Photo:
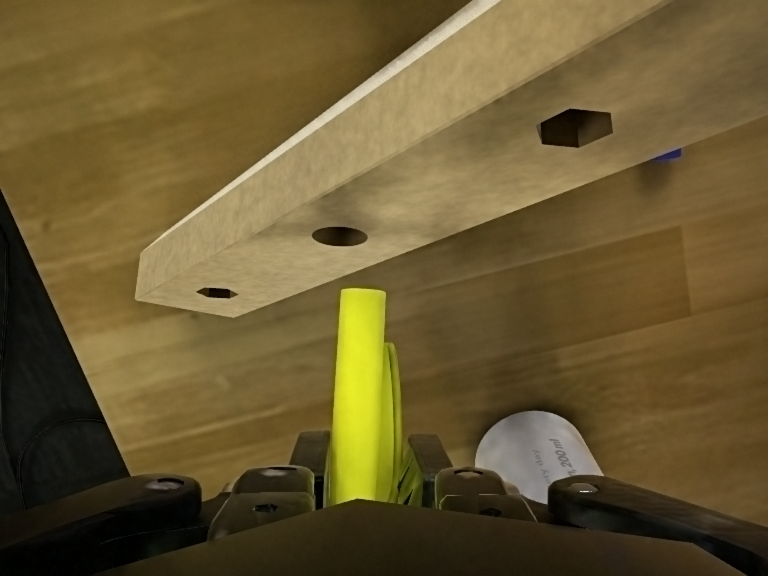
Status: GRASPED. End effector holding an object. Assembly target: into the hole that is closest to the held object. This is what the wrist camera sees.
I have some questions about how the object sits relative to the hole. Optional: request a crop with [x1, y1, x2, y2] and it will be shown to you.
[260, 160, 590, 490]
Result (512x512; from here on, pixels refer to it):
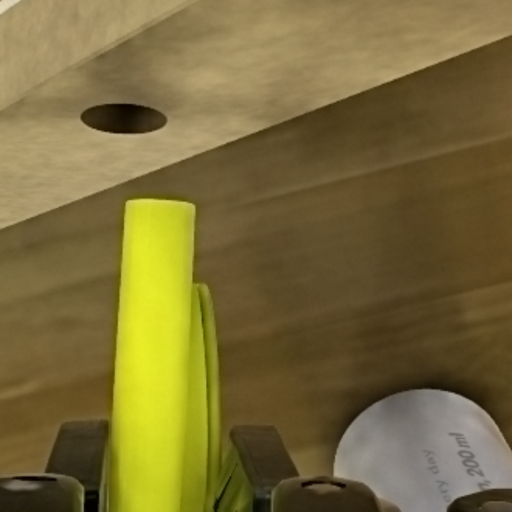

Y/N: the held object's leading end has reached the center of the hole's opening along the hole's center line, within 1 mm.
No

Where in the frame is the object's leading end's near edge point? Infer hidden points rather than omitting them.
(161, 199)

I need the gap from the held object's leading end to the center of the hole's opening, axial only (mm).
15 mm

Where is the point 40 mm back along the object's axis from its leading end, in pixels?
(149, 468)

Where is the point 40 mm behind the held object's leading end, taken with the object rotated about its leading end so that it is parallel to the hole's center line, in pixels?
(152, 471)

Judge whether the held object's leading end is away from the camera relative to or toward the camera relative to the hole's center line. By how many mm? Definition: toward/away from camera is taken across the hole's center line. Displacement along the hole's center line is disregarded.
Toward, 4 mm

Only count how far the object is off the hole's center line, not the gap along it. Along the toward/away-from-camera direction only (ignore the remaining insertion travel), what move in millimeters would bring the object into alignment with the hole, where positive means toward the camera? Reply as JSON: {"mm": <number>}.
{"mm": -4}

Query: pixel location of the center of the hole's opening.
(123, 119)

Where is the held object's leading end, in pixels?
(160, 202)

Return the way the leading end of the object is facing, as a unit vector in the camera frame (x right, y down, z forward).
[0.04, -0.99, 0.11]

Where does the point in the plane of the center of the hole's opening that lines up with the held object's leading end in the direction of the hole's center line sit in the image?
(163, 111)

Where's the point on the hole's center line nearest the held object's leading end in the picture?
(120, 209)

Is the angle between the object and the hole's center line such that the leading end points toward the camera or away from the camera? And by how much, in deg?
Toward, 10°
